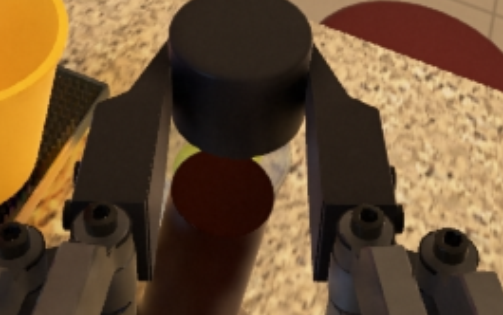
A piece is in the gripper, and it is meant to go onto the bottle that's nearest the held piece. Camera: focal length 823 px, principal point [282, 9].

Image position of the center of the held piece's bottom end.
[238, 107]

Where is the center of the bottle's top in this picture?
[223, 189]

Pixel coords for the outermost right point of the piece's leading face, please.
[304, 117]

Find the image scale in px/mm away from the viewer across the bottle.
3.1

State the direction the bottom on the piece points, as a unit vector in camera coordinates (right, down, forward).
[-0.06, 0.78, 0.62]

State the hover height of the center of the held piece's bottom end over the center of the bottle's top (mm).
37 mm

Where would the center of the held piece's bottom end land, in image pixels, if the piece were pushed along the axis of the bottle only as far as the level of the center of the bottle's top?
[212, 200]

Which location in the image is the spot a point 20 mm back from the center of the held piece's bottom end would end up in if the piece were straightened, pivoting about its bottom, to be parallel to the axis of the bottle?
[255, 47]

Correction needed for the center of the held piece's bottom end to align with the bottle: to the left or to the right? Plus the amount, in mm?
right, 2 mm

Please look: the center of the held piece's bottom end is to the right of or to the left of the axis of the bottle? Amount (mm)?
left, 2 mm

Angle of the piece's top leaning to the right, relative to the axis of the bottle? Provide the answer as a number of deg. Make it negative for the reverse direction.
-9.5

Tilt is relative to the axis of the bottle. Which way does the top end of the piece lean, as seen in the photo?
Left

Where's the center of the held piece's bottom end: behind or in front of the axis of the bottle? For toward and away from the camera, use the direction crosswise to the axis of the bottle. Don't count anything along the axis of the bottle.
in front

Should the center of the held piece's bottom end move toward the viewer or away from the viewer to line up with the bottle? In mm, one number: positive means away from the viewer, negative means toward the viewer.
+4

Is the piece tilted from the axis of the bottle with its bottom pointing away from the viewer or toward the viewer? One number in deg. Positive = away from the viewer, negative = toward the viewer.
-1.7
